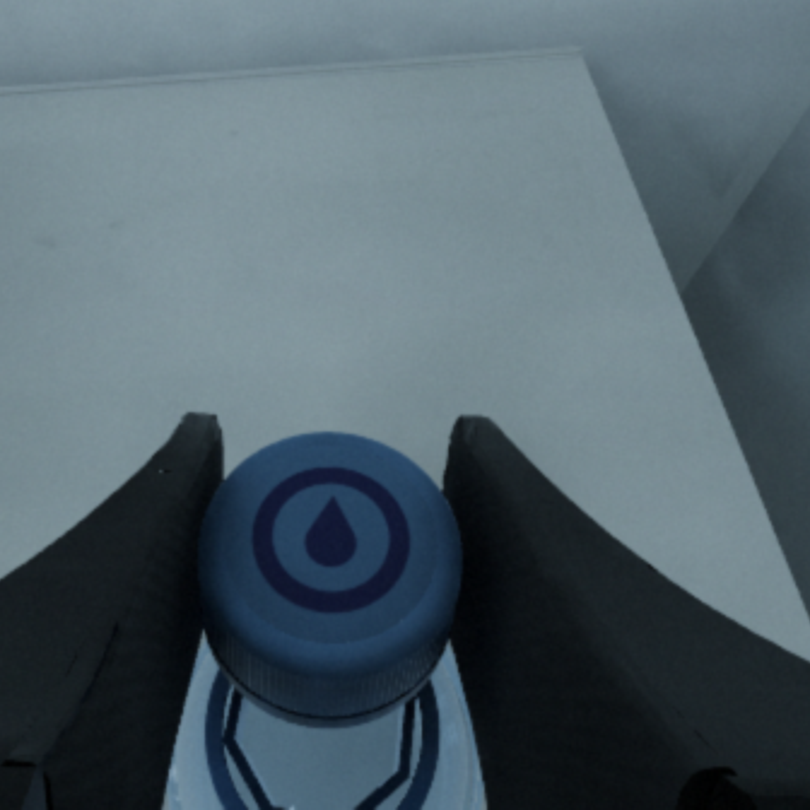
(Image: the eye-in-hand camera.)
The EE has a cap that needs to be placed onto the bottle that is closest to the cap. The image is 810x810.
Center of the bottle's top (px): (320, 713)
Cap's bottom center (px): (327, 591)
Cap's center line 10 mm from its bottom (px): (330, 549)
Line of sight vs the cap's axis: 27°
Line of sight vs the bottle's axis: 5°
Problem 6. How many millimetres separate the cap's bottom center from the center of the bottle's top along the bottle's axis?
Unclear from nearly end-on: roughly 8 to 22 mm. A look from the side would help.
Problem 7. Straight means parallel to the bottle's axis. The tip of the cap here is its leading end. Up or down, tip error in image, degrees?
Down 15°
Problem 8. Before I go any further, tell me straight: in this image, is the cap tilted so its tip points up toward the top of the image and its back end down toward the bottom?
No
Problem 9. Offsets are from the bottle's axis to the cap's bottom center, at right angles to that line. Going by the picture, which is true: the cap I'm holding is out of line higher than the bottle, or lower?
higher
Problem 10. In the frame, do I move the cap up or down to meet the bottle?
down
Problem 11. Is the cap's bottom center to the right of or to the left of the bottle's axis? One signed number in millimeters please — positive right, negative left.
0.9
